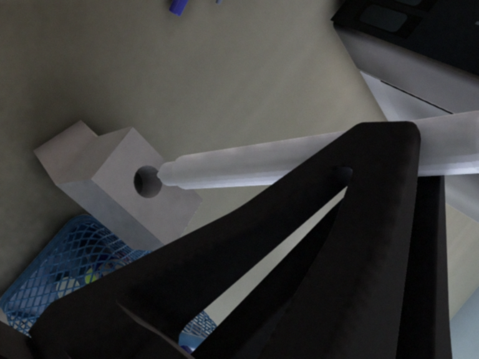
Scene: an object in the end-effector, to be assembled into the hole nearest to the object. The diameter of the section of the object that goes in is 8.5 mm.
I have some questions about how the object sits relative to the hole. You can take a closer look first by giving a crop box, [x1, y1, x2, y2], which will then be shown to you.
[80, 110, 220, 250]
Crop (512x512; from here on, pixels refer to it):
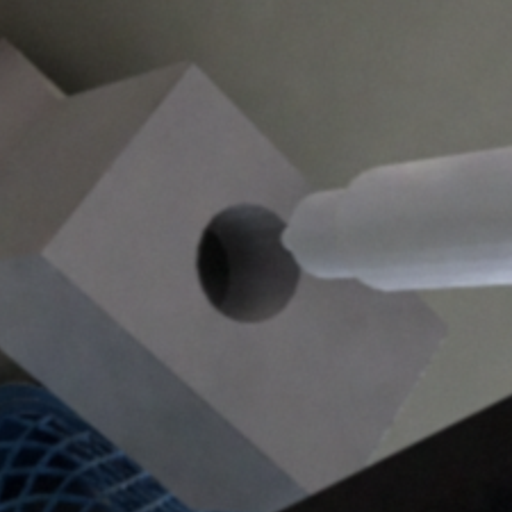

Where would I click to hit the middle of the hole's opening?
(249, 263)

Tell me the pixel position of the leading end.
(287, 239)

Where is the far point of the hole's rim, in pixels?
(299, 256)

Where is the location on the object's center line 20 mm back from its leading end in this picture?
(399, 227)

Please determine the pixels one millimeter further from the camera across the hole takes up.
7.8

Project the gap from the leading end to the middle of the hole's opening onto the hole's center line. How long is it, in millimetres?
13.2 mm

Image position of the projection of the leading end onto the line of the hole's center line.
(318, 254)

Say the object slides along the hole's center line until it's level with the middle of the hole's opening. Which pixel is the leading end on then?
(218, 248)

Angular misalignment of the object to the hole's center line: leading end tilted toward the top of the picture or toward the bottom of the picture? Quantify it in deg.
1 deg up

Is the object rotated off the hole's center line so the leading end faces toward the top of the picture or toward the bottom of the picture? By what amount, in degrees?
1 deg up

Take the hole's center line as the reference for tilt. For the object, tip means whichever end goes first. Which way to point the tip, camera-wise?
Toward the camera.

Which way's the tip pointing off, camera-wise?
Away from the camera.

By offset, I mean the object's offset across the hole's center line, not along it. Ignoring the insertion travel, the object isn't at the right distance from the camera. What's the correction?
Move it farther from the camera.

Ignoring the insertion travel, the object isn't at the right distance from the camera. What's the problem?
It's too close to the camera.

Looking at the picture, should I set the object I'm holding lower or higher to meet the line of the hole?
lower

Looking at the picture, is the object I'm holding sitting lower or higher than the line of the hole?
higher

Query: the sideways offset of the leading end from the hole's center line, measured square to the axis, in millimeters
4.1
